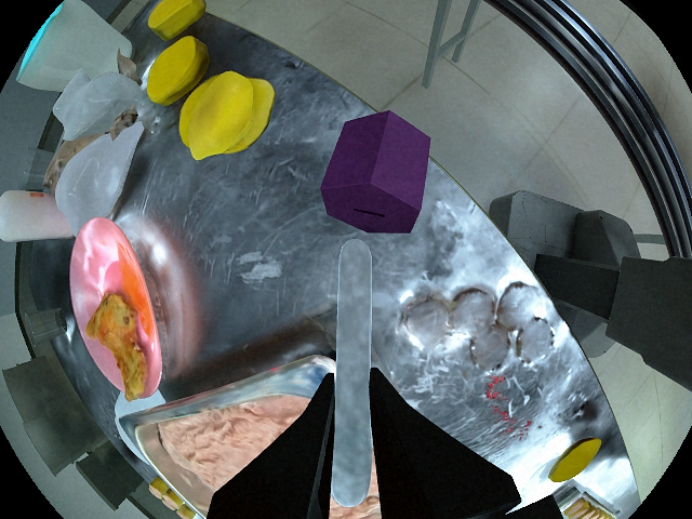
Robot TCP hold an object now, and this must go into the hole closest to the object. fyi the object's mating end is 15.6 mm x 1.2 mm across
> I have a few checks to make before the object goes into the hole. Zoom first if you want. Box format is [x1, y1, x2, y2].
[250, 180, 460, 390]
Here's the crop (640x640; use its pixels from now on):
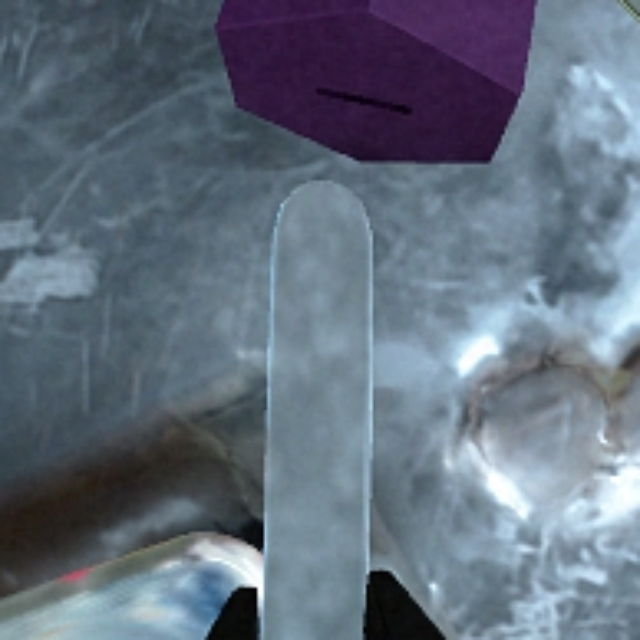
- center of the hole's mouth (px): (363, 100)
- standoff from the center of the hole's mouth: 17.2 mm
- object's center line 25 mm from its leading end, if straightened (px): (283, 329)
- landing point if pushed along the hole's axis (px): (347, 90)

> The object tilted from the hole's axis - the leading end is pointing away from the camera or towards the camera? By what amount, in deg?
3° away

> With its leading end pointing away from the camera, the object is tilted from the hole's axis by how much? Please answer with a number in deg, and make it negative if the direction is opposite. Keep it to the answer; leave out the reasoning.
3

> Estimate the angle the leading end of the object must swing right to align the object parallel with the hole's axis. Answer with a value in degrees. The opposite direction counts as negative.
13

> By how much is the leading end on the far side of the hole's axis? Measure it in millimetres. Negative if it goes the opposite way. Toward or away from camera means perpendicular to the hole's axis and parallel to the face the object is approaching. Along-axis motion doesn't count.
-2.4

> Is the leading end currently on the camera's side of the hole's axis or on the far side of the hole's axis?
camera's side
